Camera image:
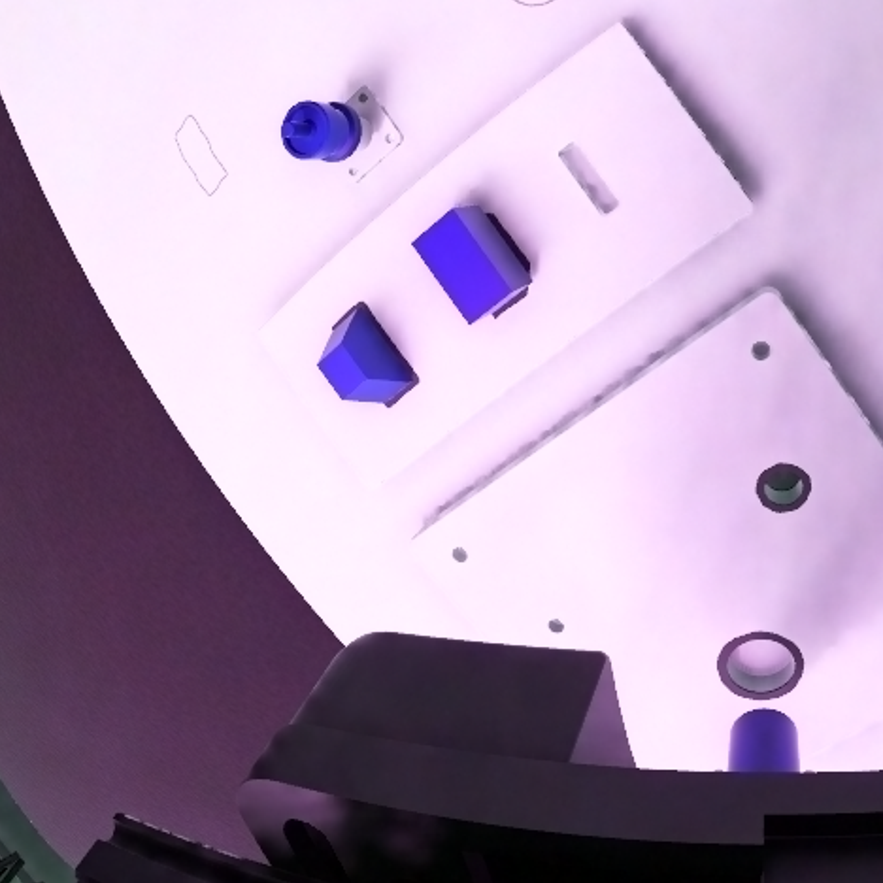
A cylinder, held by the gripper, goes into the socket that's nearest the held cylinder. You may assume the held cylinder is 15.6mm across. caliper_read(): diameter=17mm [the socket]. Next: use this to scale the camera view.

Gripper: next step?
Tilt the cylinder's rear end 7.1 degrees to the far side, pivoting on its leading end. Move the cylinder 4 mm to the near side. Then slide it straight in.
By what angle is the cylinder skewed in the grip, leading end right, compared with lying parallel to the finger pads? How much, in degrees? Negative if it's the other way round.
0.0
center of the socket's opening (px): (761, 667)
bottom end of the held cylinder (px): (763, 735)
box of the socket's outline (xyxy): [727, 639, 795, 693]
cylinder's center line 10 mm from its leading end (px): (763, 759)
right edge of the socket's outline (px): (795, 666)
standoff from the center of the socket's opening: 23 mm
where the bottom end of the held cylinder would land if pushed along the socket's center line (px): (762, 678)
